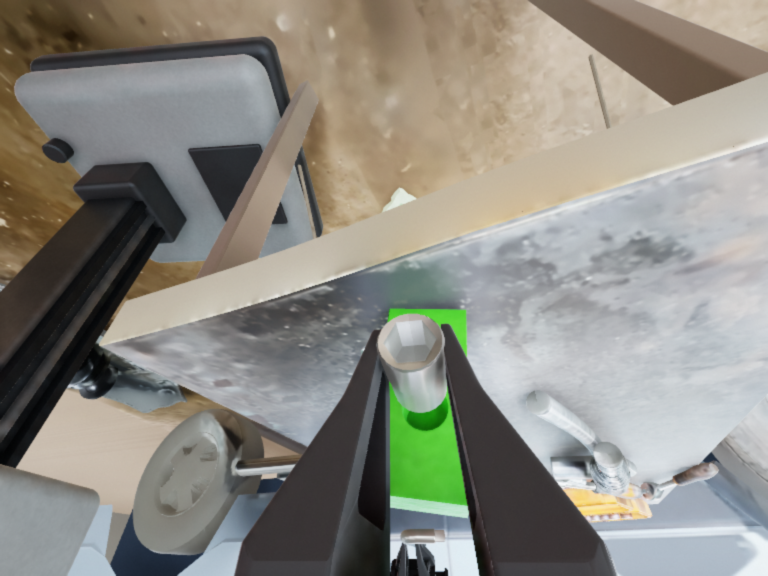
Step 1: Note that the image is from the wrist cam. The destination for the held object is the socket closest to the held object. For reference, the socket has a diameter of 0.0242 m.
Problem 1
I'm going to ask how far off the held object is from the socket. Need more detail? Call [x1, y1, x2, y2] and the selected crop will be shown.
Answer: [290, 300, 500, 510]
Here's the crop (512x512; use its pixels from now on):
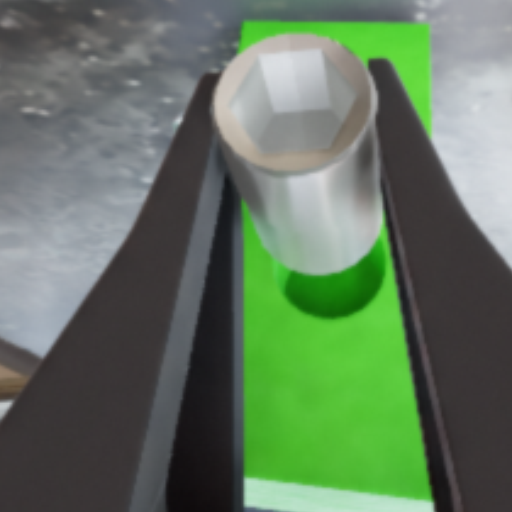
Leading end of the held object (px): x=318, y=212
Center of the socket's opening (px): x=328, y=260
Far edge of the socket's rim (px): x=318, y=206
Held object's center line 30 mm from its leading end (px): x=298, y=126
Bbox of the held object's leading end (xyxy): [254, 153, 382, 276]
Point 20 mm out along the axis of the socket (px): x=321, y=221
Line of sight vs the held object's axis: 24 deg
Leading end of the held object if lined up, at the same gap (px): x=312, y=174
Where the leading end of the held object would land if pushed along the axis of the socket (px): x=333, y=293
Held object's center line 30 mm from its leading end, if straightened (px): x=301, y=125
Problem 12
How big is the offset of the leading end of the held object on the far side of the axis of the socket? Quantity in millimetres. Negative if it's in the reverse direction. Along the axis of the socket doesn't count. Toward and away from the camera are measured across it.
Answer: -7.1
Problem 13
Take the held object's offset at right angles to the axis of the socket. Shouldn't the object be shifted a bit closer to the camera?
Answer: No
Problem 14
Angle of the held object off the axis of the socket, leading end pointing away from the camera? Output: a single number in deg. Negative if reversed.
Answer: 0
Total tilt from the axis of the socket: 1 deg
